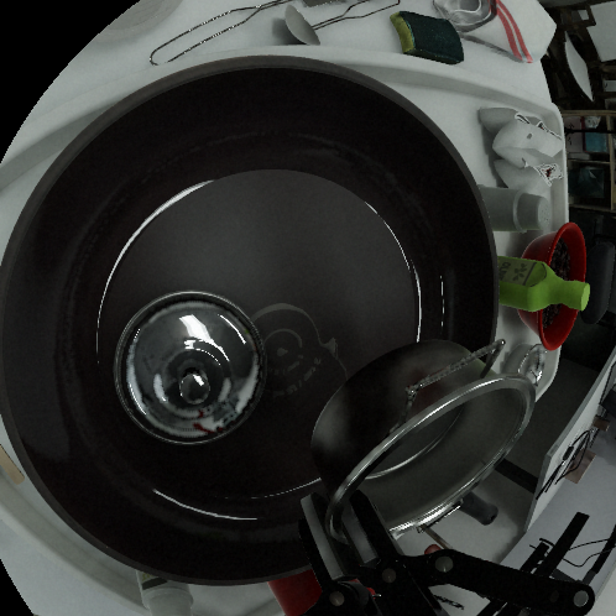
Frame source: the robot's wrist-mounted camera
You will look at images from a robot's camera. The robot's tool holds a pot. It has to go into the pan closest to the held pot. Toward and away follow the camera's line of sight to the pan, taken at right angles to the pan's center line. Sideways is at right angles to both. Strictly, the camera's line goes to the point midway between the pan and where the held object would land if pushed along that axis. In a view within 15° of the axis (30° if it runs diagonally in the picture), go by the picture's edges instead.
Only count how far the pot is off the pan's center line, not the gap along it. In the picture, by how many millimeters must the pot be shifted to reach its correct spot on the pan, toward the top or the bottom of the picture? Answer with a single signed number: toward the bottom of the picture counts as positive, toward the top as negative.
+12.7 mm
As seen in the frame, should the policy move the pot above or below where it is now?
Below
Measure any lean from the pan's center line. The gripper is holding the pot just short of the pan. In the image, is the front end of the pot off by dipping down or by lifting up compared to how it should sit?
up
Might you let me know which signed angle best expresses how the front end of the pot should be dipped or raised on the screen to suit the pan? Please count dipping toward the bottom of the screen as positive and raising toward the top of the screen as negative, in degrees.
+15°
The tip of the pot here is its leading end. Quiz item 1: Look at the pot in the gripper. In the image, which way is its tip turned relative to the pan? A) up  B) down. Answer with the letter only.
A
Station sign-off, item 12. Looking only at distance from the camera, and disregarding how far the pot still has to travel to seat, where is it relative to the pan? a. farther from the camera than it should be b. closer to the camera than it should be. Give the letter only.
a
